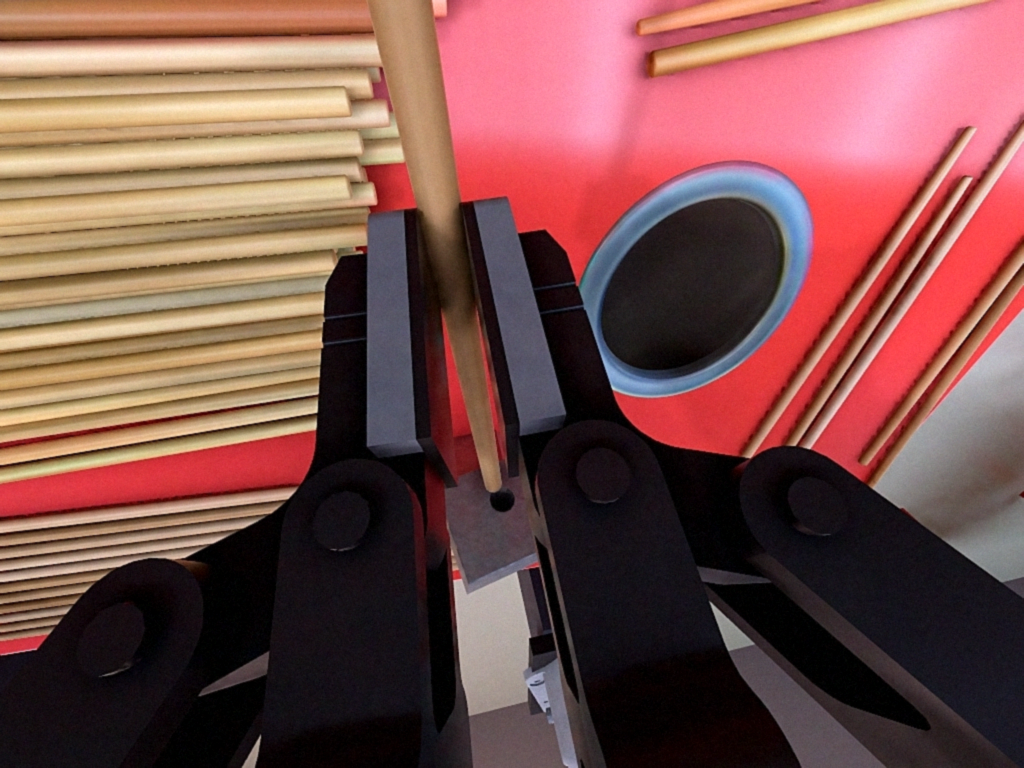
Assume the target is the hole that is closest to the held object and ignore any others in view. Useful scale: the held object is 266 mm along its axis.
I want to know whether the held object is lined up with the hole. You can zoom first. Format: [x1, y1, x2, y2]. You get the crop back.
[450, 440, 550, 540]
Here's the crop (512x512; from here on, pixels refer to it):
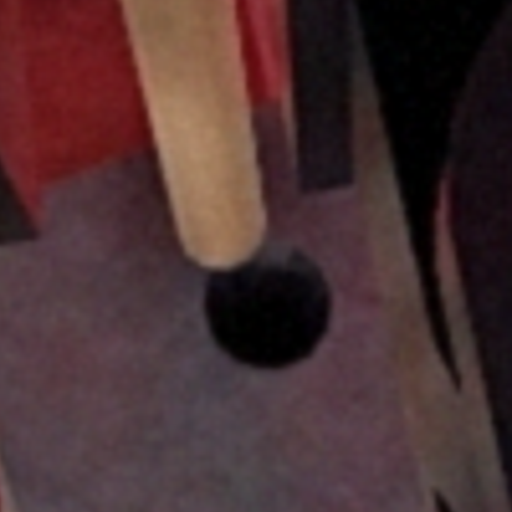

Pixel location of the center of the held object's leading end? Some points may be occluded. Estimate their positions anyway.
x=221, y=227

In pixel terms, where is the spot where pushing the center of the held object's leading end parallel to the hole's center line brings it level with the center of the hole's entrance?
x=220, y=236

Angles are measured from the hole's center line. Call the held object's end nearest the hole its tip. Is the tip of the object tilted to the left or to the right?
The tip is tilted to the right.

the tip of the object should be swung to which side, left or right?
left

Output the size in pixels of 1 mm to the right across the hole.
12.9

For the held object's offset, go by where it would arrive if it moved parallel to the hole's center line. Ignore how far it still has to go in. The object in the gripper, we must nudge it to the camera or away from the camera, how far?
To the camera, 4.2 mm.

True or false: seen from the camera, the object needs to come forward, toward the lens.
True

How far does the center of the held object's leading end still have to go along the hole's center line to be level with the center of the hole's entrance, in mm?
2.1 mm

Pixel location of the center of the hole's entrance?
x=267, y=303

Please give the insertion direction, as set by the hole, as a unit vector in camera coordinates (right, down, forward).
[-0.11, 0.52, 0.85]
